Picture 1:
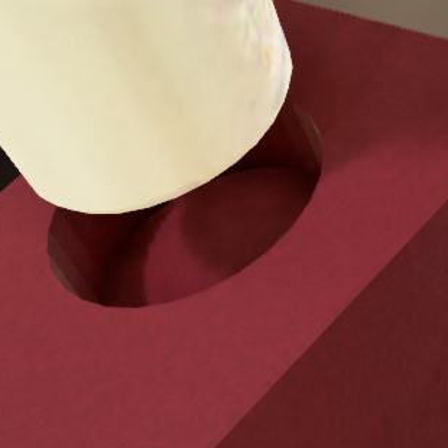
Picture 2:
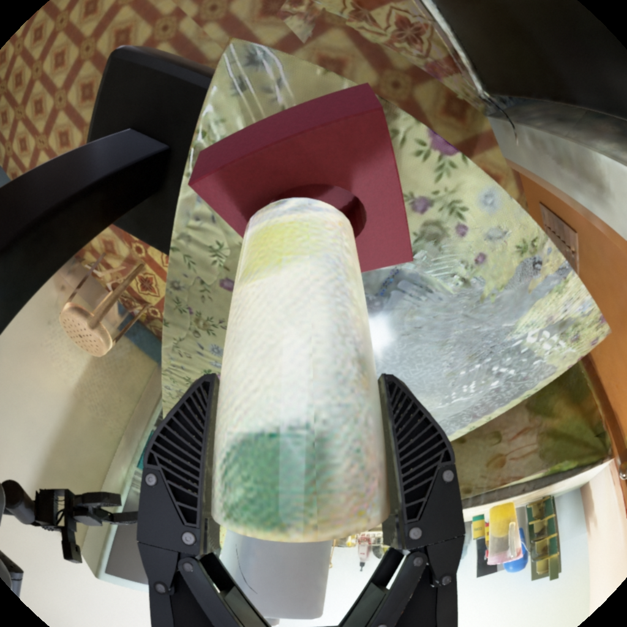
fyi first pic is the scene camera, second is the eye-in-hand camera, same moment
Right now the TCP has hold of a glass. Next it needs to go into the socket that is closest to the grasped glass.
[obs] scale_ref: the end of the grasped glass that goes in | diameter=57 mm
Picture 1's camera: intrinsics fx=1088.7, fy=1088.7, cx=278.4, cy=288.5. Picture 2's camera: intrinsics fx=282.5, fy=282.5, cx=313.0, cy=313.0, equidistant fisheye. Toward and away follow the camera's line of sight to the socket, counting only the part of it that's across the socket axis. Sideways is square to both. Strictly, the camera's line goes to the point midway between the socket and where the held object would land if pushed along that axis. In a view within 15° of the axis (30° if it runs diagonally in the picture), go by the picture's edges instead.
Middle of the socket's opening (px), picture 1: [181, 191]
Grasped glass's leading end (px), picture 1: [161, 120]
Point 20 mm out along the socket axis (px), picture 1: [135, 113]
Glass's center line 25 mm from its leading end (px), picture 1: [103, 11]
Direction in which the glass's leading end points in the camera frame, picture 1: [0.35, 0.67, 0.66]
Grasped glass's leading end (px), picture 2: [299, 233]
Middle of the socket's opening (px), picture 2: [314, 223]
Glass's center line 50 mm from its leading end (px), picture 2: [298, 323]
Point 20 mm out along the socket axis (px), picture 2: [316, 251]
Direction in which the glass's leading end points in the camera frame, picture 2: [-0.02, -0.91, 0.41]
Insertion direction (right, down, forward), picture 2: [-0.05, -0.92, 0.39]
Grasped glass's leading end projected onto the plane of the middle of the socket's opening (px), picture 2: [298, 219]
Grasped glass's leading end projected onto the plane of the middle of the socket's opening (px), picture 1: [183, 159]
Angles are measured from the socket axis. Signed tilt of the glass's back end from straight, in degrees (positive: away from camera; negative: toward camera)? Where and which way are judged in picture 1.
+2°
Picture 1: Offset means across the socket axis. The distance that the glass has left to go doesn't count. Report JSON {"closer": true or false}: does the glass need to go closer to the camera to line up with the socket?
{"closer": true}
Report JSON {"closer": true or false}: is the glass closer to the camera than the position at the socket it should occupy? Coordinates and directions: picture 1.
{"closer": false}
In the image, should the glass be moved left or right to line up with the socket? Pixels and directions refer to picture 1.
Left
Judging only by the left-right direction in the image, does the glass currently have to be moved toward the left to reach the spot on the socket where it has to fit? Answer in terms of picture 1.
Yes
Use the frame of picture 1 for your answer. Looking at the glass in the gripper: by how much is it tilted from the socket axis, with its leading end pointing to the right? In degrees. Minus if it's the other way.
-1
